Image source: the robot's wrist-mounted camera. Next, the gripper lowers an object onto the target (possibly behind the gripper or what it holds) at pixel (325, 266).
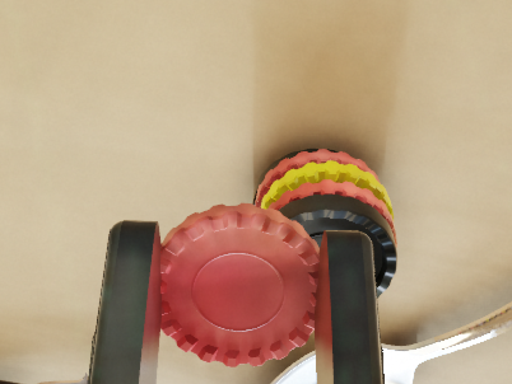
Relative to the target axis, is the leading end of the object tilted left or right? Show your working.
Leading end at [238, 280]
10 mm back along its center line: [238, 311]
If it were straight, that would be at [236, 319]
The difference has a component of 2.2 px right
At about 5.86 px/mm, that's 2.2 / 5.86 = 0.4 mm
Its tail end leans asin(0.4 / 10) = 2° that way, so its leading end points left
Answer: left

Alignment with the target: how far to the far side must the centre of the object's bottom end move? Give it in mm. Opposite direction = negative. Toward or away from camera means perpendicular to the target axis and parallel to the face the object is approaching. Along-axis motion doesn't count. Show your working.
Leading end at [238, 280], target at [325, 266]
Gap along the axis ≈ 26.2 mm
Pushed straight on, it lands at [244, 199]
Its miss has a component of 68.7 px to the near side
Scale that way ≈ 3.65 px/mm
Offset = 68.7 / 3.65 = 18.8 mm
Answer: 18.8

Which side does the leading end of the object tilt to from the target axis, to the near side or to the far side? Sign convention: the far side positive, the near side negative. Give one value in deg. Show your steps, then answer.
Leading end at [238, 280]
10 mm back along its center line: [238, 311]
If it were straight, that would be at [236, 319]
The difference has a component of 7.0 px to the near side
At about 4.29 px/mm, that's 7.0 / 4.29 = 1.6 mm
Its tail end leans asin(1.6 / 10) = 9° that way, so its leading end points to the far side
Answer: 9

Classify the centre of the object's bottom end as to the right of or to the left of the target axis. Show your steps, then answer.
Leading end at [238, 280], target at [325, 266]
Gap along the axis ≈ 26.2 mm
Pushed straight on, it lands at [244, 199]
Its miss has a component of 80.4 px left
Scale that way ≈ 4.61 px/mm
Offset = 80.4 / 4.61 = 17.4 mm
Answer: left

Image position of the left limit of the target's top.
[253, 267]

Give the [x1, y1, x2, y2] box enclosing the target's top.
[255, 208, 398, 318]

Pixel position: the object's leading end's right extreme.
[326, 278]

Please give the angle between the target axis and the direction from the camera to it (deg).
40°

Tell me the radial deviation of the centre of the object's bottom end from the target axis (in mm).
25.6 mm
